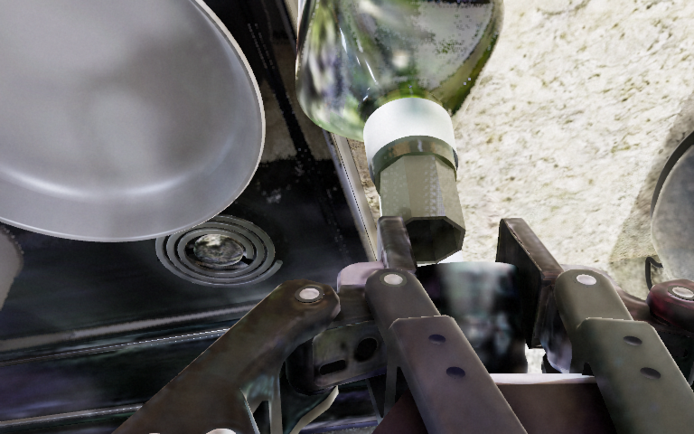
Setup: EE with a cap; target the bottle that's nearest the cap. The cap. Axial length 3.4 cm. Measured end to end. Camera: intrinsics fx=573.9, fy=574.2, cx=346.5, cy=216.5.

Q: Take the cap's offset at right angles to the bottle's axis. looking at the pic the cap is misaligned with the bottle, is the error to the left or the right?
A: to the right

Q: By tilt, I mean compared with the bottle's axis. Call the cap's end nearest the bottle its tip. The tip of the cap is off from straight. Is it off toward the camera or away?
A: toward

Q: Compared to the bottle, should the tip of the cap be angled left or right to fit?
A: Left.

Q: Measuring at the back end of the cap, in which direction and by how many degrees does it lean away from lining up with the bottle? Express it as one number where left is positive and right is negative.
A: +7°

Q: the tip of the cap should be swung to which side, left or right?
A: left

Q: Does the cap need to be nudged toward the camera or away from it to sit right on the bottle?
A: Away from it
